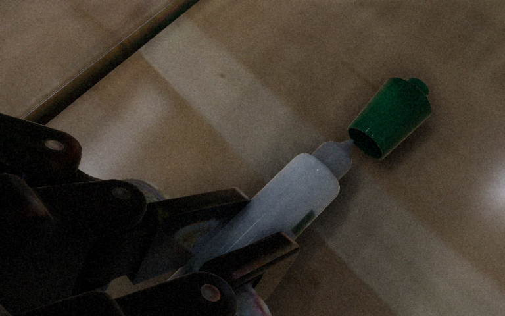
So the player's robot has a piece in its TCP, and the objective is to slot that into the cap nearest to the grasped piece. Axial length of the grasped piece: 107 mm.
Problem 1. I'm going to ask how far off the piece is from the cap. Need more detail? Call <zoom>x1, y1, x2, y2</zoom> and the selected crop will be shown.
<zoom>250, 30, 410, 190</zoom>
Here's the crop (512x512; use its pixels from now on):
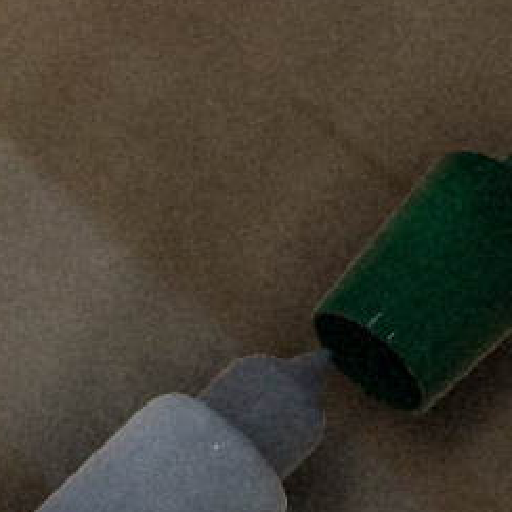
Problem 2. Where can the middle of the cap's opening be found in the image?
(367, 361)
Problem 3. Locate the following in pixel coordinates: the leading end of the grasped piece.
(327, 350)
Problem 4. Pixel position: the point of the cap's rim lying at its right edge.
(418, 408)
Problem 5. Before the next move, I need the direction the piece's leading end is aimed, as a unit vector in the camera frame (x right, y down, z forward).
[0.71, -0.67, 0.21]
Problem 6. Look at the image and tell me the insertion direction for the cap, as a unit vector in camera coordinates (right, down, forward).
[0.70, -0.70, 0.15]
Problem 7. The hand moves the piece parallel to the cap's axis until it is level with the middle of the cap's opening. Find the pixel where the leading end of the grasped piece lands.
(344, 333)
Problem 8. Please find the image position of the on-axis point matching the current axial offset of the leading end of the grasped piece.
(350, 379)
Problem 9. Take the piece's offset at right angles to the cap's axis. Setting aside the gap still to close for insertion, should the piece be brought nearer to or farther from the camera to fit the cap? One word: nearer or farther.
farther
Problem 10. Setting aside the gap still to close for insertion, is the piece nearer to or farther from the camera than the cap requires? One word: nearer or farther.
nearer
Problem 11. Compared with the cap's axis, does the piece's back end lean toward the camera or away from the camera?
toward
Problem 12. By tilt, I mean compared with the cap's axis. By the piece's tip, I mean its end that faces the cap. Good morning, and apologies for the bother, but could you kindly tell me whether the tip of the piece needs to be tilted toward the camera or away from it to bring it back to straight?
Toward
